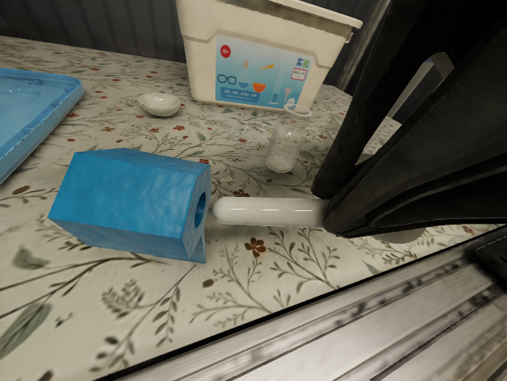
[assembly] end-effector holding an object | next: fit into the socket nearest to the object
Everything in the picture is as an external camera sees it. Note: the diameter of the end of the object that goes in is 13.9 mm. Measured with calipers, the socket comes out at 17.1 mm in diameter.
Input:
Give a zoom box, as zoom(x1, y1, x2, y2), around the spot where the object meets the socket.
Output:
zoom(170, 120, 330, 280)
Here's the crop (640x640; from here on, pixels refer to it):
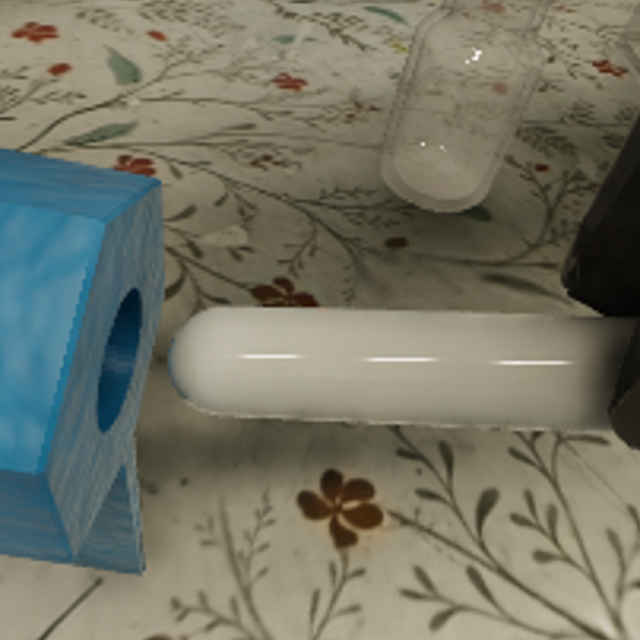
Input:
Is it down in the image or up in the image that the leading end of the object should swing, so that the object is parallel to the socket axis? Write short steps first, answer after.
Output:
Leading end at [169, 358]
50 mm back along its center line: [574, 373]
If it were straight, that would be at [561, 426]
The difference has a component of 52.5 px up in the image
At about 8.01 px/mm, that's 52.5 / 8.01 = 6.6 mm
Its rear end leans asin(6.6 / 50) = 8° that way, so its leading end points down in the image
So: up
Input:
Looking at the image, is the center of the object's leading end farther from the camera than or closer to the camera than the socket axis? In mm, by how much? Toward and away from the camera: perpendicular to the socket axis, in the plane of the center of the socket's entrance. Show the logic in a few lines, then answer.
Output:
Leading end at [169, 358], socket at [121, 359]
Gap along the axis ≈ 5.1 mm
Pushed straight in, it lands at [127, 350]
Its miss has a component of 3.8 px farther from the camera
Scale that way ≈ 1.8 px/mm
Offset = 3.8 / 1.8 = 2.1 mm
So: 2.1 mm farther
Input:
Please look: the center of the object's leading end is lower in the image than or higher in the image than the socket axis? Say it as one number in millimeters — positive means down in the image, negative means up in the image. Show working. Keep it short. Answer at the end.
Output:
Leading end at [169, 358], socket at [121, 359]
Gap along the axis ≈ 5.1 mm
Pushed straight in, it lands at [127, 350]
Its miss has a component of 9.1 px up in the image
Scale that way ≈ 8.5 px/mm
Offset = 9.1 / 8.5 = 1.1 mm
So: -1.1
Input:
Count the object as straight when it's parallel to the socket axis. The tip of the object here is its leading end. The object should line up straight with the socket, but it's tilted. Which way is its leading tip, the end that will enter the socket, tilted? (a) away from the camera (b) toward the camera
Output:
a
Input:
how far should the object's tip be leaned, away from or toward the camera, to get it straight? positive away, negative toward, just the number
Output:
-4°
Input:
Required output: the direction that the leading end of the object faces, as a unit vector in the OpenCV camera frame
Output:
[-1.00, -0.04, -0.03]
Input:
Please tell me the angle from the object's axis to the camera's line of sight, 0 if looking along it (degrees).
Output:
78
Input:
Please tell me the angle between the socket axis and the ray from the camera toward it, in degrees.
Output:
78
